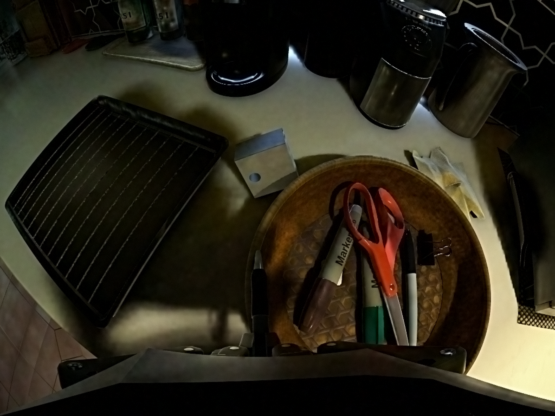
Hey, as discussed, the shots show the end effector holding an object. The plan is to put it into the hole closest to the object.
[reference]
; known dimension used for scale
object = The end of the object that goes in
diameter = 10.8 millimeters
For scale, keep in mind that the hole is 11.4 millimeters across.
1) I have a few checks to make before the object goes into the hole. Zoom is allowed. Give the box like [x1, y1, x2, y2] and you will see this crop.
[150, 140, 350, 340]
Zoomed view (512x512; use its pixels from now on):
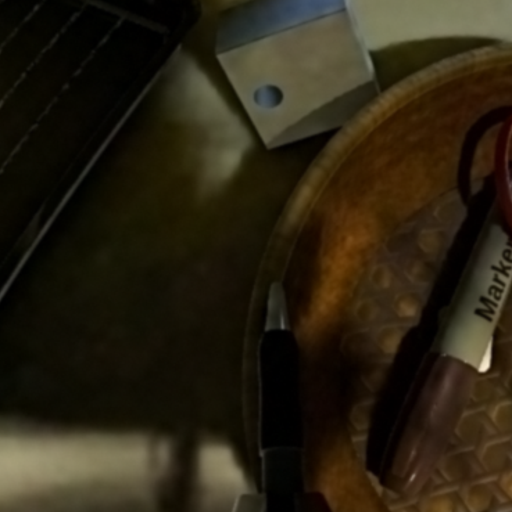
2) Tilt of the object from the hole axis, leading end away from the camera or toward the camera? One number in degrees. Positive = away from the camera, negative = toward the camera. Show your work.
Leading end at (276, 283)
50 mm back along its center line: (282, 459)
If it were straight, that would be at (285, 453)
The difference has a component of 7.7 px away from the camera
At about 1.49 px/mm, that's 7.7 / 1.49 = 5.2 mm
Its back end leans asin(5.2 / 50) = 6° that way, so its leading end points toward the camera
Answer: -6
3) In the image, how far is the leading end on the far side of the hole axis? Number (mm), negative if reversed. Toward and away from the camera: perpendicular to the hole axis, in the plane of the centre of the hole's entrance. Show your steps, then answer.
Leading end at (276, 283), hole at (268, 96)
Gap along the axis ≈ 95.2 mm
Pushed straight in, it lands at (269, 81)
Its miss has a component of 15.1 px toward the camera
Scale that way ≈ 2.09 px/mm
Offset = 15.1 / 2.09 = 7.2 mm
Answer: -7.2
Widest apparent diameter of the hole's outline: 29 px
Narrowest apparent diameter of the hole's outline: 23 px
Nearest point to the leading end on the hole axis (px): (275, 299)
